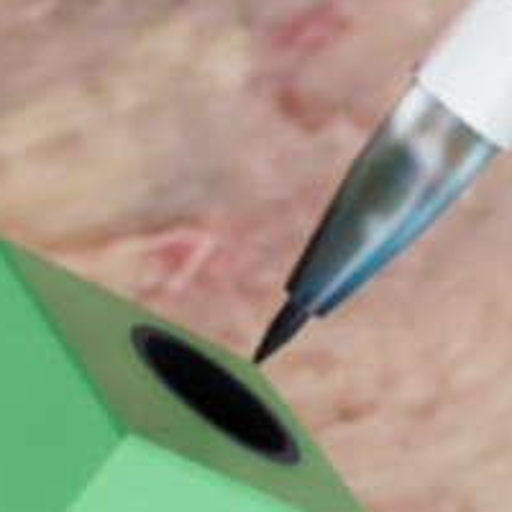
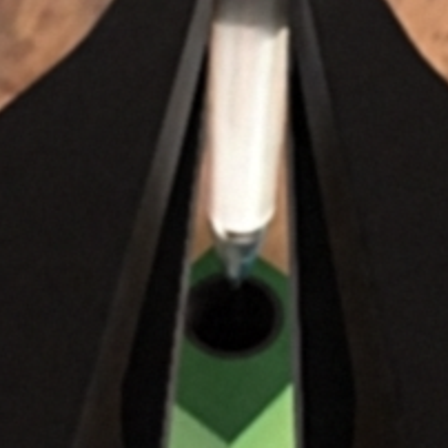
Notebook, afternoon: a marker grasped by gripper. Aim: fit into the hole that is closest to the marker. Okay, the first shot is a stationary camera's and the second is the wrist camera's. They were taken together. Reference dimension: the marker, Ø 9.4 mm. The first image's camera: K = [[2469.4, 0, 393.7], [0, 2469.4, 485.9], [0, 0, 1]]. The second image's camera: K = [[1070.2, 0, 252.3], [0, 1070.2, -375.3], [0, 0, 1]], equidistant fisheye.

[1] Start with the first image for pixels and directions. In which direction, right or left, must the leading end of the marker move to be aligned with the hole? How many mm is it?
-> 0.8 mm left
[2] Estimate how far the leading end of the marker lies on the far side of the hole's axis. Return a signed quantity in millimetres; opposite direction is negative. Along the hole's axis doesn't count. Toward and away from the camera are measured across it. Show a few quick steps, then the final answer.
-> The first image: leading end at (253,364), hole at (216,394)
The second image: leading end at (234,288), hole at (231,314)
Let g be the gap along the axis, d the offset away from the first image's camera, and s the offset to the right in the first image
s ≈ 0.8 mm
In the first image it looks 3.5 mm out along the axis: 0.97 g + 0.26 d = 3.5
In the second image it looks 4.3 mm out along the axis: 0.45 g + 0.88 d + 0.14 s = 4.3
Solving: g = 2.7 mm, d = 3.4 mm
So: 3.4
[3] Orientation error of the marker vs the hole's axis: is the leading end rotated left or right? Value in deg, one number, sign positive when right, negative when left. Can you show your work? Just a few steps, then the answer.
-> Leading end at (253,364)
20 mm back along its center line: (417,162)
If it were straight, that would be at (416,161)
The difference has a component of 1.2 px right
At about 13.45 px/mm, that's 1.2 / 13.45 = 0.1 mm
Its tail end leans asin(0.1 / 20) = 0° that way
So: 0
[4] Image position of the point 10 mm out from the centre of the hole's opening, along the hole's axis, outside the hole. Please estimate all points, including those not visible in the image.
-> (297,293)
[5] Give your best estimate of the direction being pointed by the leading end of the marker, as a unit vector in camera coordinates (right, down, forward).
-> [-0.63, 0.74, 0.23]
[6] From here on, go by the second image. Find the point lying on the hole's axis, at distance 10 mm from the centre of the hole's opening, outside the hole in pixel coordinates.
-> (233,285)
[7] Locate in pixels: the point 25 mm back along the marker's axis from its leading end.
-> (239,203)
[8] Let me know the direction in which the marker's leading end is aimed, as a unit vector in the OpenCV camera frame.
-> [-0.04, 0.90, 0.44]
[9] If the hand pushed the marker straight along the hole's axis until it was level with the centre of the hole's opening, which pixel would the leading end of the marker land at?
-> (234,296)
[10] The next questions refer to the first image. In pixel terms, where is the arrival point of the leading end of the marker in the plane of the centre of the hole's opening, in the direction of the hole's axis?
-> (231,392)
